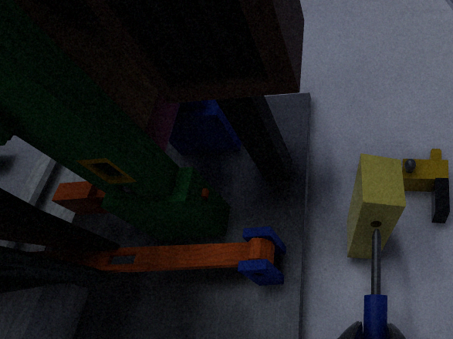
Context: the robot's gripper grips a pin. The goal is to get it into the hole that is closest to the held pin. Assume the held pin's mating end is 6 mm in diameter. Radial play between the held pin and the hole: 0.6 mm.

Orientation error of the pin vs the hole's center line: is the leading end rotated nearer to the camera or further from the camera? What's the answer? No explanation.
nearer
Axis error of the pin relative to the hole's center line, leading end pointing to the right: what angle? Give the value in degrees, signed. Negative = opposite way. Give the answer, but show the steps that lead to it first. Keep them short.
Leading end at (376, 229)
50 mm back along its center line: (375, 306)
If it were straight, that would be at (381, 304)
The difference has a component of 6.2 px to the left
At about 1.69 px/mm, that's 6.2 / 1.69 = 3.7 mm
Its back end leans asin(3.7 / 50) = 4° that way, so its leading end points to the right
Answer: 4
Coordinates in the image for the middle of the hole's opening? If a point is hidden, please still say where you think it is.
(376, 224)
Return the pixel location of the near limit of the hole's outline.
(375, 220)
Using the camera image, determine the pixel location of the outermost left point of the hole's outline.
(370, 224)
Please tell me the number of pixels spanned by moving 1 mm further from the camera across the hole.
0.9
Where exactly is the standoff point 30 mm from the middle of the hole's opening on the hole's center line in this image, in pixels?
(378, 266)
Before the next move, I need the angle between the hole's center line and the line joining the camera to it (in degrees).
56°
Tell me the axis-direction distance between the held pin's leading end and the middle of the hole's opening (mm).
3.8 mm
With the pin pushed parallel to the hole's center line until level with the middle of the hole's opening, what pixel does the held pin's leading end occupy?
(376, 224)
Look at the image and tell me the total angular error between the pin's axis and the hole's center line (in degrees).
11°
